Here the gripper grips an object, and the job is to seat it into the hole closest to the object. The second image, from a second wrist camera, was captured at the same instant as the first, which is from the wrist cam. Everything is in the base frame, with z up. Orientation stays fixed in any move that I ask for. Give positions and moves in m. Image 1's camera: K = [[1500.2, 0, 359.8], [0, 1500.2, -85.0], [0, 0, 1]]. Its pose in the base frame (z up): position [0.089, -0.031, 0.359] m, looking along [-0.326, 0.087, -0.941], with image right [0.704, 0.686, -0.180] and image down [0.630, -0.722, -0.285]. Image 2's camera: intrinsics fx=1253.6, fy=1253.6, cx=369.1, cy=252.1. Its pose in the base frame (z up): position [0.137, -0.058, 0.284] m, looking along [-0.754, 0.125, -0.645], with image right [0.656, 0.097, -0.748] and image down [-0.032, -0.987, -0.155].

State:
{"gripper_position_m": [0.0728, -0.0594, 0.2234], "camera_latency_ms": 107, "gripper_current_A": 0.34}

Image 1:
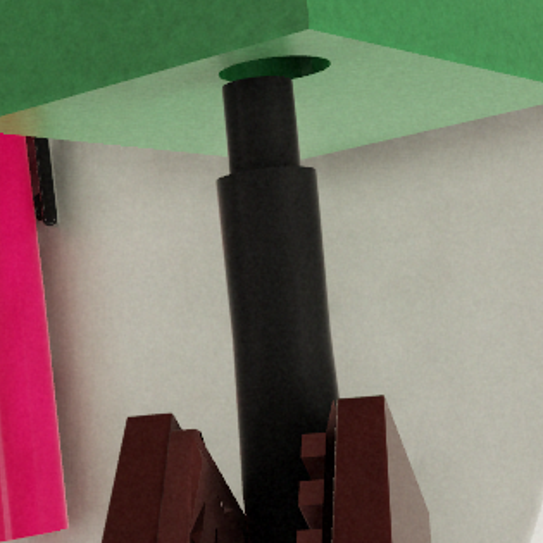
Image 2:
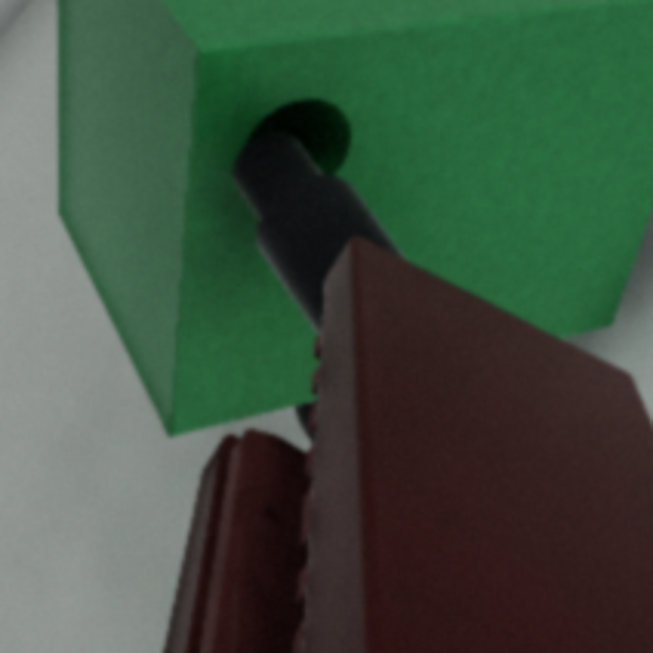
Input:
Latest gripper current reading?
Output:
0.34 A
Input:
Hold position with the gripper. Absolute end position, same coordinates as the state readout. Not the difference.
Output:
[0.0728, -0.0594, 0.2234]
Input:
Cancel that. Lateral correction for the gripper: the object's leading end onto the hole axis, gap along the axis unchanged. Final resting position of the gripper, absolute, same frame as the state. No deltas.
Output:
[0.0735, -0.0586, 0.2196]
